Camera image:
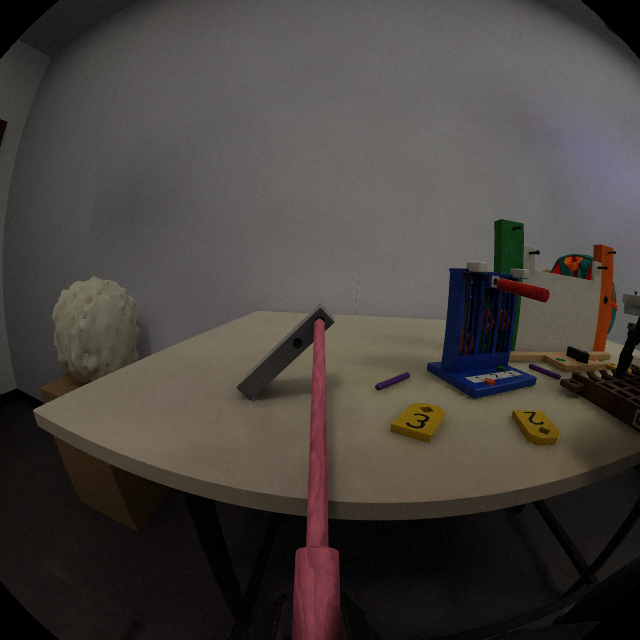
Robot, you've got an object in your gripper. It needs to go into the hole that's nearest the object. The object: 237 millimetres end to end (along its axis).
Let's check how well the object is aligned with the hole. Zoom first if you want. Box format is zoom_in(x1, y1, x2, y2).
zoom_in(260, 260, 360, 360)
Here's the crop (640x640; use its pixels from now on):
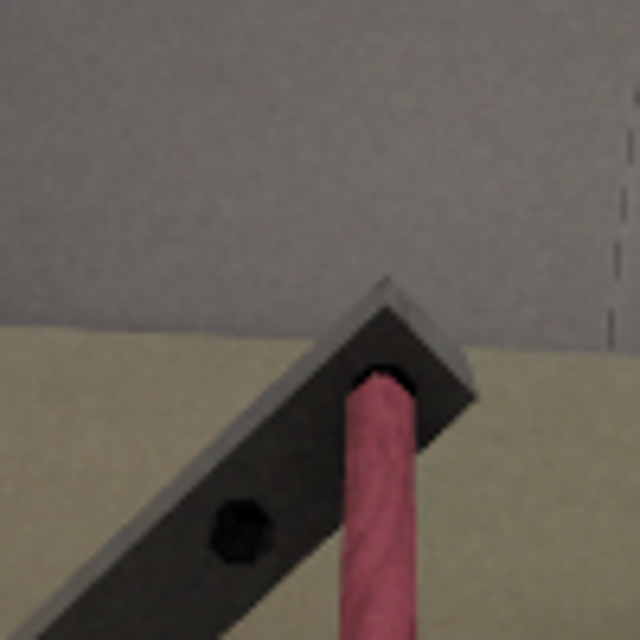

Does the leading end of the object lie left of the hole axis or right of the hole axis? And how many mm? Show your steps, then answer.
Leading end at [380, 384], hole at [383, 398]
Gap along the axis ≈ 1.1 mm
Pushed straight in, it lands at [380, 383]
Its miss has a component of 3.3 px left
Scale that way ≈ 6.96 px/mm
Offset = 3.3 / 6.96 = 0.5 mm
=> left, 0.5 mm

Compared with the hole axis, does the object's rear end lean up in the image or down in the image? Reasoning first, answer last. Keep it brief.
Leading end at [380, 384]
50 mm back along its center line: [378, 584]
If it were straight, that would be at [376, 452]
The difference has a component of 137.9 px down in the image
At about 8.26 px/mm, that's 137.9 / 8.26 = 16.7 mm
Its rear end leans asin(16.7 / 50) = 20° that way, so its leading end points up in the image
=> down

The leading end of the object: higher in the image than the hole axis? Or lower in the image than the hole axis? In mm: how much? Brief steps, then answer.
Leading end at [380, 384], hole at [383, 398]
Gap along the axis ≈ 1.1 mm
Pushed straight in, it lands at [380, 383]
Its miss has a component of 15.1 px up in the image
Scale that way ≈ 6.87 px/mm
Offset = 15.1 / 6.87 = 2.2 mm
=> higher, 2.2 mm
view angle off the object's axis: 29°
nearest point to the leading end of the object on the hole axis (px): [383, 399]
